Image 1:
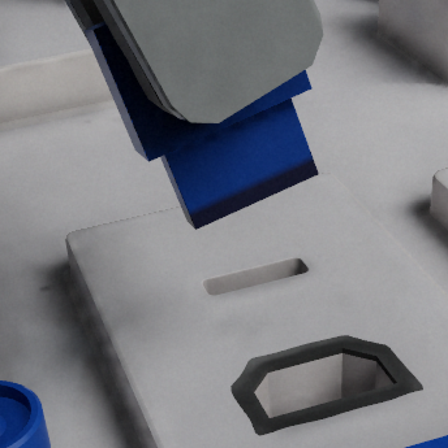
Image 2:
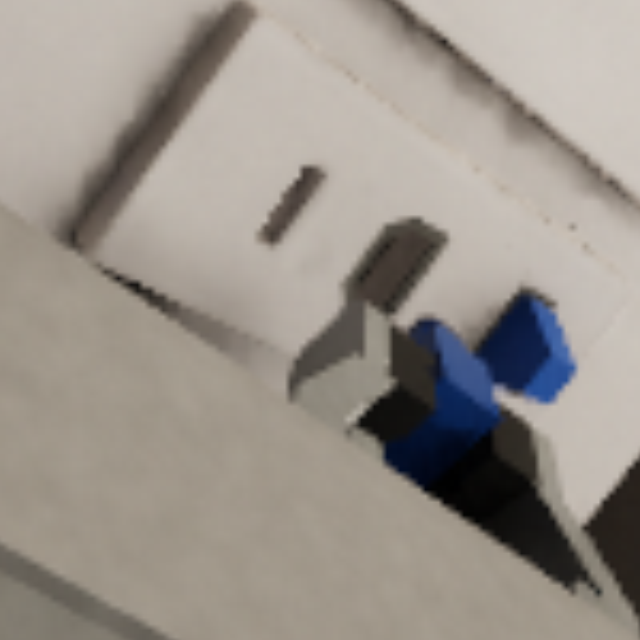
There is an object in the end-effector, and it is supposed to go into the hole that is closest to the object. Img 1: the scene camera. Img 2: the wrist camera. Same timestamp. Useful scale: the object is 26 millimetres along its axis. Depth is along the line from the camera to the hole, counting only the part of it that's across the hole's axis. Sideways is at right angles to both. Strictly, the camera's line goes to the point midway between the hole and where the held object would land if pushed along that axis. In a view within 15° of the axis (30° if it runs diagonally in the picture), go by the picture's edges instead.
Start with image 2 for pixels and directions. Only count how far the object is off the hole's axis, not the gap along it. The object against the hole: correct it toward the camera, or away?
away

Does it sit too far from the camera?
No.

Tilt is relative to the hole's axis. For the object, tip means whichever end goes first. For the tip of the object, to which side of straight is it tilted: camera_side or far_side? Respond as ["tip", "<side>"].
["tip", "far_side"]

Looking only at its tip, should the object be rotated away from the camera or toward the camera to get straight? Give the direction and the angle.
Toward the camera, 17°

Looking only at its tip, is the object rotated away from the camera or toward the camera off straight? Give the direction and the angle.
Away from the camera, 17°

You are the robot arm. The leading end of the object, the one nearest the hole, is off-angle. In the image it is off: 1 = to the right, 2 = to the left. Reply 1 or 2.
1

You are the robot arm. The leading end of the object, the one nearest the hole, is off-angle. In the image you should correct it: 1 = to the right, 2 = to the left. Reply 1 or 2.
2

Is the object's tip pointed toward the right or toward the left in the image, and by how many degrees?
Toward the right, 16°

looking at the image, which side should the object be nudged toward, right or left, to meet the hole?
right
